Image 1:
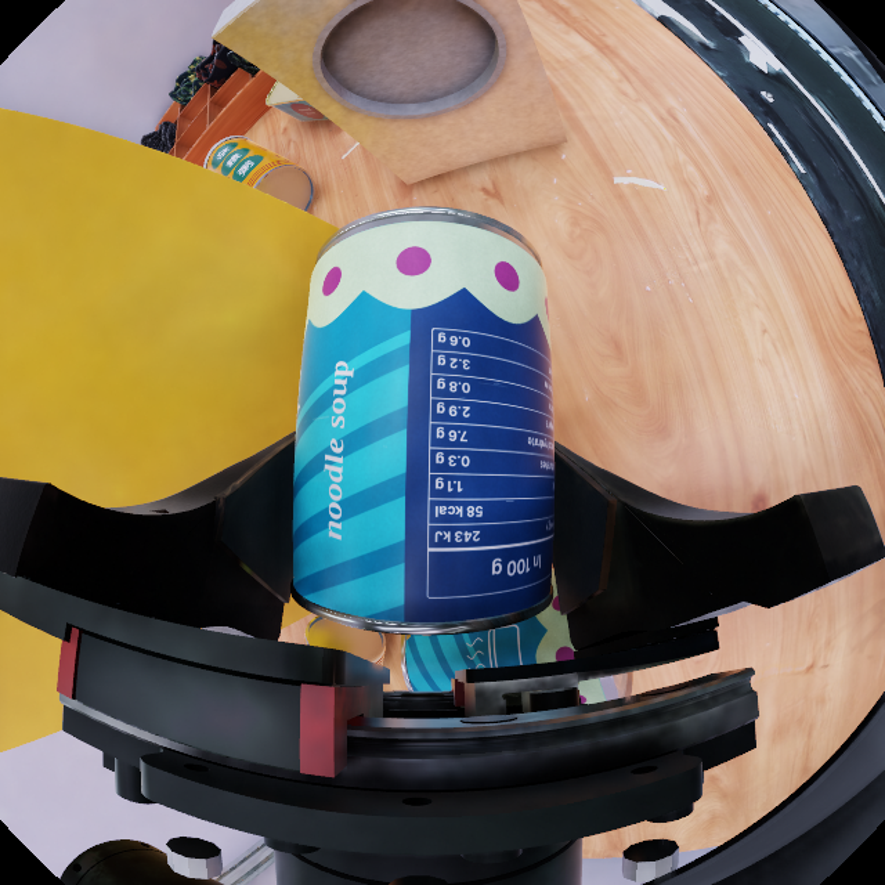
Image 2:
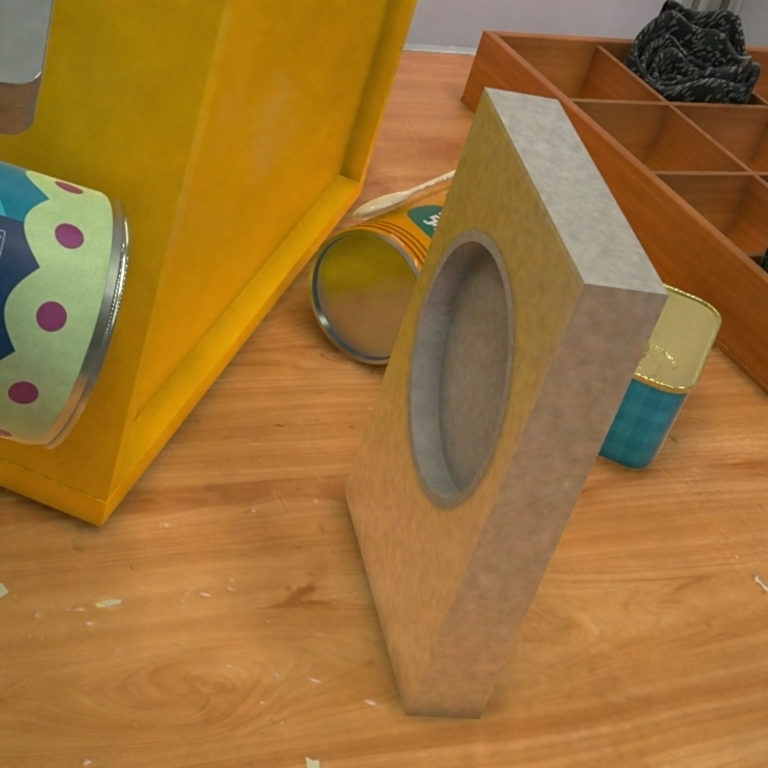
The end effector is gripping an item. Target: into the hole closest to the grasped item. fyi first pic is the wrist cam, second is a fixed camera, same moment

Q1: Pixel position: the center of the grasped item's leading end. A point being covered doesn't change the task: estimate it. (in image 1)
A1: (428, 276)
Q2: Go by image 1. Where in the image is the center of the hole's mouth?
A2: (410, 60)
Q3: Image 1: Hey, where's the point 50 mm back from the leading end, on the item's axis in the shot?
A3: (424, 407)
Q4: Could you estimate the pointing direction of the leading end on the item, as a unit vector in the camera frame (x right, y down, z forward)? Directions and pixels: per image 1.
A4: [0.02, -0.99, 0.11]
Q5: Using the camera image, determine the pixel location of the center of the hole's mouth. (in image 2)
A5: (456, 368)
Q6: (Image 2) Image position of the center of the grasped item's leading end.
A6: (84, 323)
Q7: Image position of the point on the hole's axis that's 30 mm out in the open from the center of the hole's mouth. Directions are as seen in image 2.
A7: (375, 359)
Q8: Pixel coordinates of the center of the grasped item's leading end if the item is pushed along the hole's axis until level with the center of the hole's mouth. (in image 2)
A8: (457, 367)
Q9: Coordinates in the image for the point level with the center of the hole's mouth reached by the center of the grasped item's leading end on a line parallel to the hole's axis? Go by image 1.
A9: (409, 59)
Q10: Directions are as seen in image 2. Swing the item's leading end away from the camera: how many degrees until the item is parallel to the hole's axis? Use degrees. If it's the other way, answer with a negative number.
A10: -4
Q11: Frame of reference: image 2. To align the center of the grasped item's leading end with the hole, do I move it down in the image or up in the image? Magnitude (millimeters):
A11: down, 0.3 mm
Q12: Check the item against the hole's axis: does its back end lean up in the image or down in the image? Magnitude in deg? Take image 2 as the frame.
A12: up, 9 degrees
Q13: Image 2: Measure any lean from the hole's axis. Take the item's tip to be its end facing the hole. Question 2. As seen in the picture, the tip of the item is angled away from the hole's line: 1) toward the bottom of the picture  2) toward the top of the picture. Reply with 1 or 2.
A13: 1
